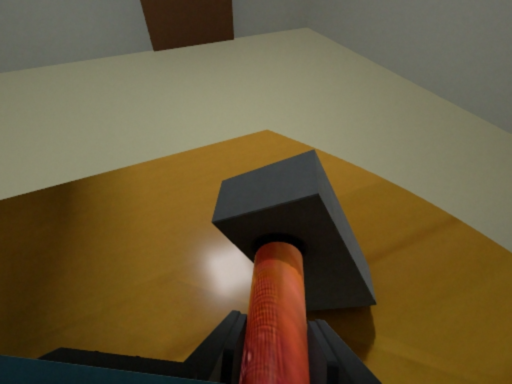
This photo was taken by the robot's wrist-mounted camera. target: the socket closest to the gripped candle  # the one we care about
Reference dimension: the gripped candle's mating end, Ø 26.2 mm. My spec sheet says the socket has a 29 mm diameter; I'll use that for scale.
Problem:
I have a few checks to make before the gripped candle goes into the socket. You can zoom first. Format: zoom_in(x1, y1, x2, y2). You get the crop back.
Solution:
zoom_in(170, 154, 400, 384)
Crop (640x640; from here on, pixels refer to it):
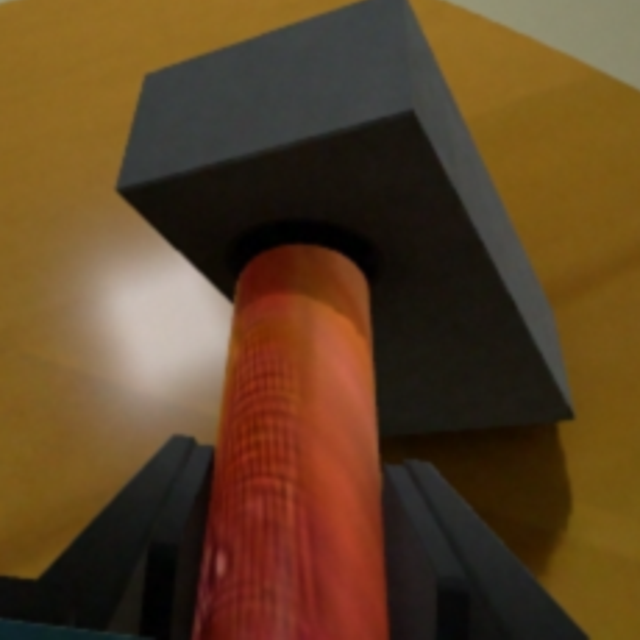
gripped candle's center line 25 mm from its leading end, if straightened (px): (296, 418)
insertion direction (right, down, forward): [0.09, -0.73, 0.68]
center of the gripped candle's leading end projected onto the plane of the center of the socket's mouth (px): (302, 275)
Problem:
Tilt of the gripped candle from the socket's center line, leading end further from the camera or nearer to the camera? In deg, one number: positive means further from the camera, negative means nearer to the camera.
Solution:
12.6
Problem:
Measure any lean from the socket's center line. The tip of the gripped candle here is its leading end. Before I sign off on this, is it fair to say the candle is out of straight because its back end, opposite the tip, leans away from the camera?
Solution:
No
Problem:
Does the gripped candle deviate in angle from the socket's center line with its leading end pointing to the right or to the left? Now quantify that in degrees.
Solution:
0.8° left
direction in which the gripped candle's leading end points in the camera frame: [0.09, -0.56, 0.82]
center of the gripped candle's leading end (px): (302, 290)
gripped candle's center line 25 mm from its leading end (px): (299, 403)
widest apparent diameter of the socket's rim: 148 px
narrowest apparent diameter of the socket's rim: 77 px
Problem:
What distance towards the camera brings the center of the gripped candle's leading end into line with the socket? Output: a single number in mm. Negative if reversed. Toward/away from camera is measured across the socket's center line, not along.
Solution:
4.3
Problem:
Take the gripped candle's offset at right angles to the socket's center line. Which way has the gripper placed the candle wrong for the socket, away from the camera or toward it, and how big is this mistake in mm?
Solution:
Away from the camera, 4.3 mm.
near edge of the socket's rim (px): (305, 221)
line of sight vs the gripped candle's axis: 48.2°
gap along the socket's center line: 3.4 mm
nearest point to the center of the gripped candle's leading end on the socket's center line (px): (303, 279)
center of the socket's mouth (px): (303, 263)
